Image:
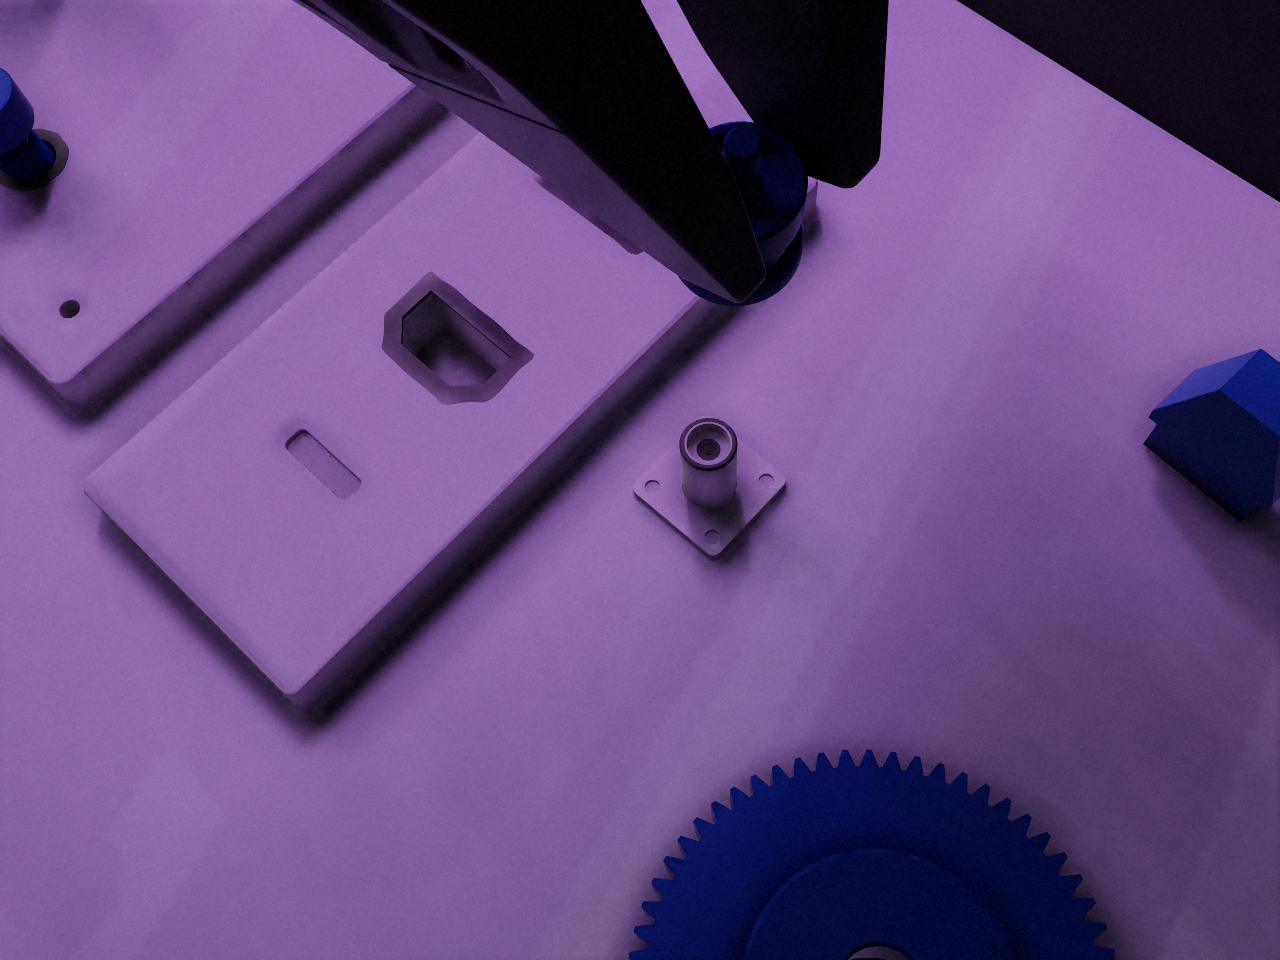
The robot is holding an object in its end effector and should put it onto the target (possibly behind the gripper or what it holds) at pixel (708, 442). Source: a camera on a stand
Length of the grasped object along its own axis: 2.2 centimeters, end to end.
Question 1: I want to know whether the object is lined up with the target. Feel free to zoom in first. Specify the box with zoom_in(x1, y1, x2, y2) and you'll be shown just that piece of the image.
zoom_in(320, 0, 910, 590)
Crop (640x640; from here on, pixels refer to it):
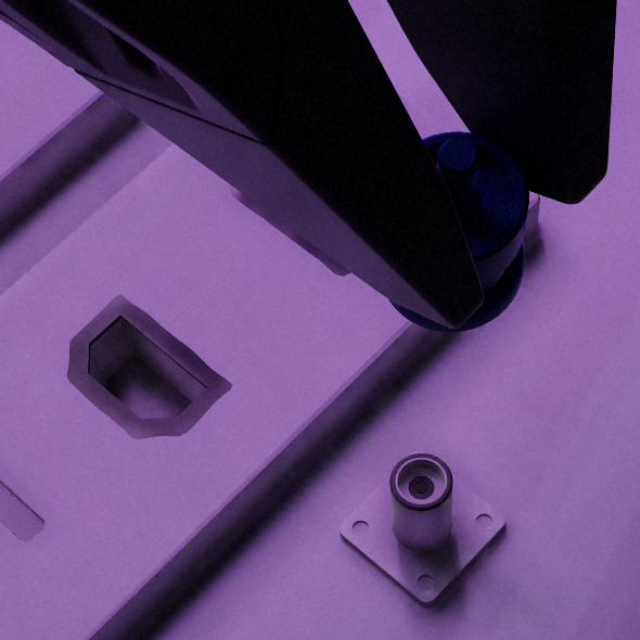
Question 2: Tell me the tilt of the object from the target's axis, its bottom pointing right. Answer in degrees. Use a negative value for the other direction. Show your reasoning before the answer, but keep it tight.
Bottom at [451, 268]
20 mm back along its center line: [457, 167]
If it were straight, that would be at [453, 144]
The difference has a component of 4.0 px right
At about 11.33 px/mm, that's 4.0 / 11.33 = 0.4 mm
Its upper end leans asin(0.4 / 20) = 1° that way, so its bottom points left
Answer: -1
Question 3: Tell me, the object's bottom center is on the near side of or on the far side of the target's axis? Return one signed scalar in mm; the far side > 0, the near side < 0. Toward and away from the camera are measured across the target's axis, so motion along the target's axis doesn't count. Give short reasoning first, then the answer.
Bottom at [451, 268], target at [421, 480]
Gap along the axis ≈ 49.9 mm
Pushed straight on, it lands at [448, 476]
Its miss has a component of 4.3 px to the far side
Scale that way ≈ 6.85 px/mm
Offset = 4.3 / 6.85 = 0.6 mm
Answer: +0.6
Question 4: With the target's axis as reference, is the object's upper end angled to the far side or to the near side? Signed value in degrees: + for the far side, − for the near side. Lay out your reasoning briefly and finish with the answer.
If it were straight, the object would be seen about 33° from end-on
It's seen about 26° from end-on
Its upper end leans 33 - 26 = 7° to the near side, so its bottom points to the far side
Answer: -7
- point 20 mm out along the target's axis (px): [419, 410]
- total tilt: 7°
